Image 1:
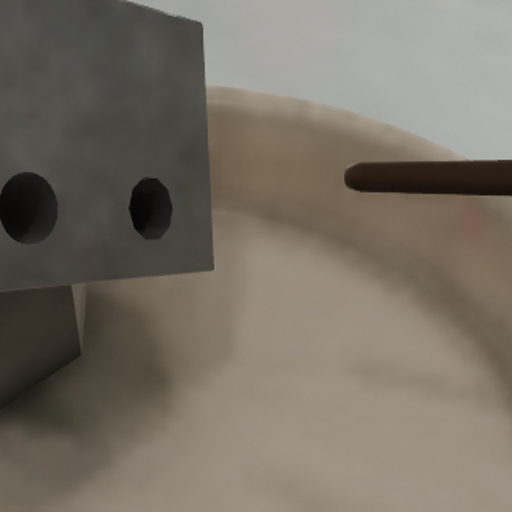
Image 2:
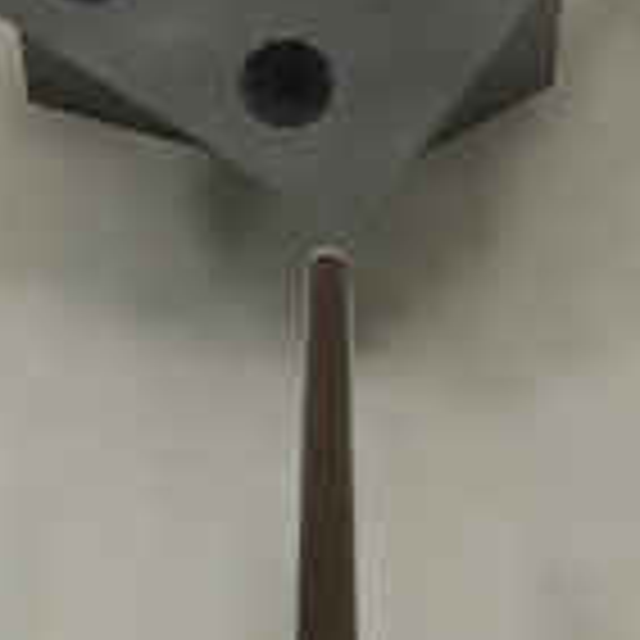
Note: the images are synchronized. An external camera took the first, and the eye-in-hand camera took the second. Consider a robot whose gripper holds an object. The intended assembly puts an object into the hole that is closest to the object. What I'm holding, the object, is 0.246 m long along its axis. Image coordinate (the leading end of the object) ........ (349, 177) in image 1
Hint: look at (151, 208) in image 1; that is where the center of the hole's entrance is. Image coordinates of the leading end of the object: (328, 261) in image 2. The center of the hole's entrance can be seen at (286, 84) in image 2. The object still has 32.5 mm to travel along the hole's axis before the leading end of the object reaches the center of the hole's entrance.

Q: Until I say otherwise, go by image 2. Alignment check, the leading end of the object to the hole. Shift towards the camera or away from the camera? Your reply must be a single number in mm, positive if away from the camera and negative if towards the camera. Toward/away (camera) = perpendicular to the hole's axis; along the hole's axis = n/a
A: 0

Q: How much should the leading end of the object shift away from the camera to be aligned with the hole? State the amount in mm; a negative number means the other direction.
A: 0

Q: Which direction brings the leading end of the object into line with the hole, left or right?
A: Left

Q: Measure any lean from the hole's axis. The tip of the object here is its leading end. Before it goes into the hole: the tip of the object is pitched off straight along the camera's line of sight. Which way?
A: Toward the lens
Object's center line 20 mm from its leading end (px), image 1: (495, 178)
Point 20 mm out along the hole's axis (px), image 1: (257, 199)
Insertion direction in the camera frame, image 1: [-0.83, 0.09, 0.55]
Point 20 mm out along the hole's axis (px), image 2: (281, 187)
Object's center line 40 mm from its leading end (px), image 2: (327, 558)
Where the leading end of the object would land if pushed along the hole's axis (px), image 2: (333, 89)
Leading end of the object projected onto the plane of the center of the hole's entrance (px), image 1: (169, 194)

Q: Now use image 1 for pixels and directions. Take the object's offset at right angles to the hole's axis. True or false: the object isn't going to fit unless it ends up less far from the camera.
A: True
